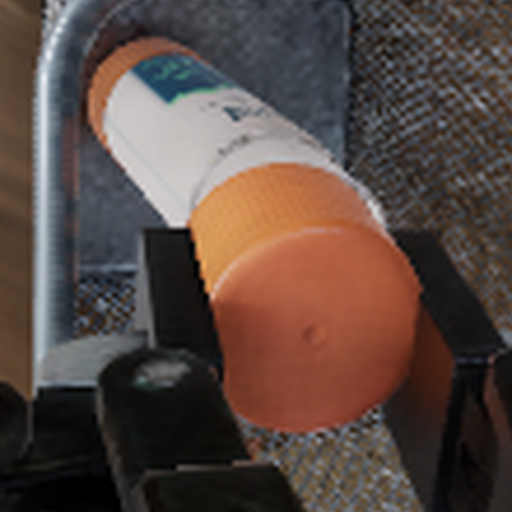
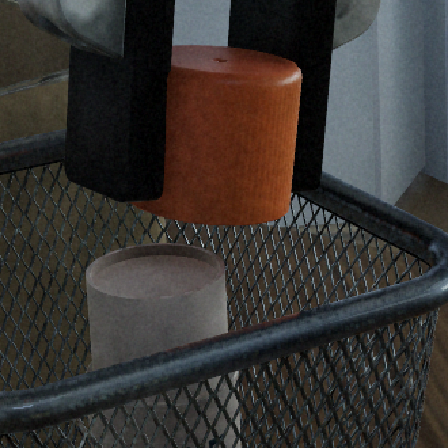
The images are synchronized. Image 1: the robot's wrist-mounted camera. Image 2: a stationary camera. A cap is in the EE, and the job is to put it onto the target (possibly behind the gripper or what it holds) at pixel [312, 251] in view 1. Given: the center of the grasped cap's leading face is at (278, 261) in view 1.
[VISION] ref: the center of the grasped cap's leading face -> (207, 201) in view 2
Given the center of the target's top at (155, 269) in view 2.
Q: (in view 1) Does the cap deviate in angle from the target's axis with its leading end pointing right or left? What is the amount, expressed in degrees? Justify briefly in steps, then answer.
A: Leading end at (278, 261)
20 mm back along its center line: (307, 319)
If it were straight, that would be at (333, 316)
The difference has a component of 25.5 px left
At about 7.88 px/mm, that's 25.5 / 7.88 = 3.2 mm
Its back end leans asin(3.2 / 20) = 9° that way, so its leading end points right
=> Right, 9°

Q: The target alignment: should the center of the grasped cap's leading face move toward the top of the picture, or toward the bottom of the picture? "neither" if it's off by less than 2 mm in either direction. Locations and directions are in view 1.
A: Down

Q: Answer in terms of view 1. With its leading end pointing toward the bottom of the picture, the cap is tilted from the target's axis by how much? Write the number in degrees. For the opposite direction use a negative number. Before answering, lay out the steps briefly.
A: Leading end at (278, 261)
20 mm back along its center line: (307, 319)
If it were straight, that would be at (333, 316)
The difference has a component of 1.6 px toward the bottom of the picture
At about 7.77 px/mm, that's 1.6 / 7.77 = 0.2 mm
Its back end leans asin(0.2 / 20) = 1° that way, so its leading end points toward the top of the picture
=> -1

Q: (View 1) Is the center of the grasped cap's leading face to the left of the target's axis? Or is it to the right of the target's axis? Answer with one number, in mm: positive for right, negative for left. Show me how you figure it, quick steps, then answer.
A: Leading end at (278, 261), target at (312, 251)
Gap along the axis ≈ 11.1 mm
Pushed straight on, it lands at (252, 236)
Its miss has a component of 61.1 px left
Scale that way ≈ 6.64 px/mm
Offset = 61.1 / 6.64 = 9.2 mm
=> -9.2

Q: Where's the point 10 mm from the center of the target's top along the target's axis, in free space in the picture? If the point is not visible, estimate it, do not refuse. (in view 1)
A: (338, 274)

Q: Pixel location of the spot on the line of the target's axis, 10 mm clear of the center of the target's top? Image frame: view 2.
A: (151, 215)

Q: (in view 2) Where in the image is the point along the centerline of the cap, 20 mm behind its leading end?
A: (217, 86)

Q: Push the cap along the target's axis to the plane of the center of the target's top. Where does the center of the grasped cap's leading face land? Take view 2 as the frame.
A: (210, 261)
